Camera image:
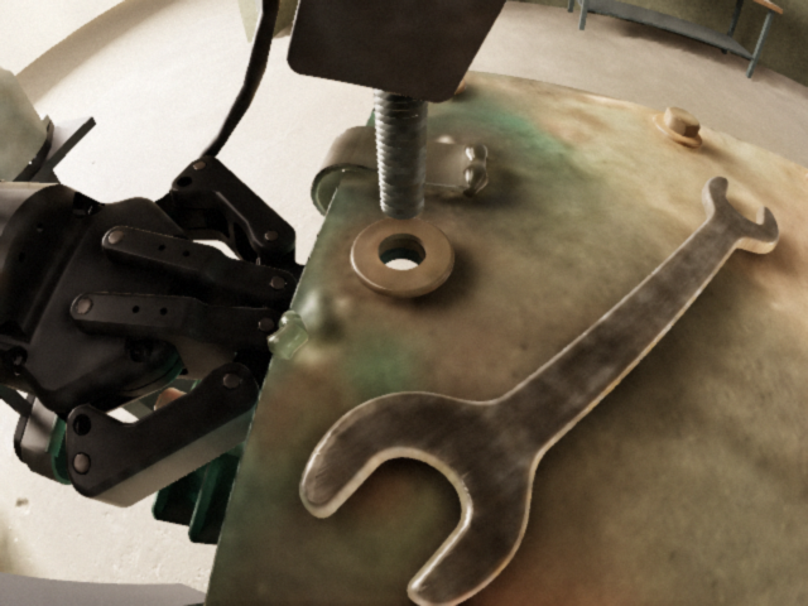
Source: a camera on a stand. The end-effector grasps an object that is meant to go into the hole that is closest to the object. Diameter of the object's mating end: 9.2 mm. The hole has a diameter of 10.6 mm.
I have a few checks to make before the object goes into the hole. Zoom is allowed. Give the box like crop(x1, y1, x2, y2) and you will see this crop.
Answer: crop(290, 40, 540, 290)
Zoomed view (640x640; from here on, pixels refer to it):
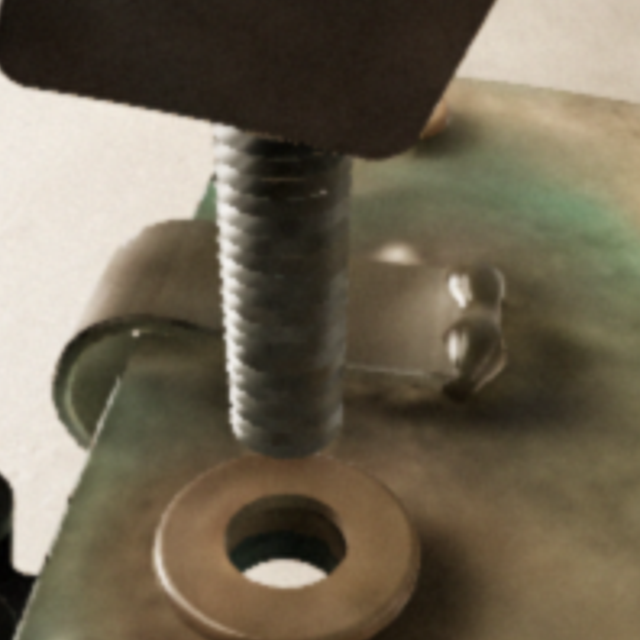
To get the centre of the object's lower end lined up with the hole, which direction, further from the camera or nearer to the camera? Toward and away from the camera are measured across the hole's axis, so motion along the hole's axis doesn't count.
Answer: Nearer
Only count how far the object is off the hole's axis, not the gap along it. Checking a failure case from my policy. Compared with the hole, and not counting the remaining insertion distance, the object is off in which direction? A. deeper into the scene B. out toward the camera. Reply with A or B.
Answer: A
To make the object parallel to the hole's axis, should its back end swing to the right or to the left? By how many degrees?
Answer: Right, 1°
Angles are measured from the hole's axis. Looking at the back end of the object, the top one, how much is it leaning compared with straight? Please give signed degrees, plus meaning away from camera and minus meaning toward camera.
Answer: -6°
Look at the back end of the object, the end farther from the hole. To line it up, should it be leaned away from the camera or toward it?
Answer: Away
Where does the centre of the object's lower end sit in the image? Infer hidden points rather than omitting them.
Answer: [287, 423]
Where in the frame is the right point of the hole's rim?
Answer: [349, 539]
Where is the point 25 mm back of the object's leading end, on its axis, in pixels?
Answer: [283, 172]
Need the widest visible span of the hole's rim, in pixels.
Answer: 125 px
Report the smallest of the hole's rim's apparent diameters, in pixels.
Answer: 93 px
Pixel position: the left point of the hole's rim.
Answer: [223, 539]
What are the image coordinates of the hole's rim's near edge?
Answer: [286, 588]
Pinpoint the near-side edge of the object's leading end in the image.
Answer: [287, 466]
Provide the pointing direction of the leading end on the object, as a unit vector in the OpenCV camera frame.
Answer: [0.01, 0.48, 0.87]
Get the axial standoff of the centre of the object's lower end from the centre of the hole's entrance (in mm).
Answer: 11.4 mm
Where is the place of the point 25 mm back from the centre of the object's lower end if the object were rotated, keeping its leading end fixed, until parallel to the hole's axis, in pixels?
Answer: [287, 154]
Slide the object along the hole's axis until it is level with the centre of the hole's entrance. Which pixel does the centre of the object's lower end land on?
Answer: [287, 517]
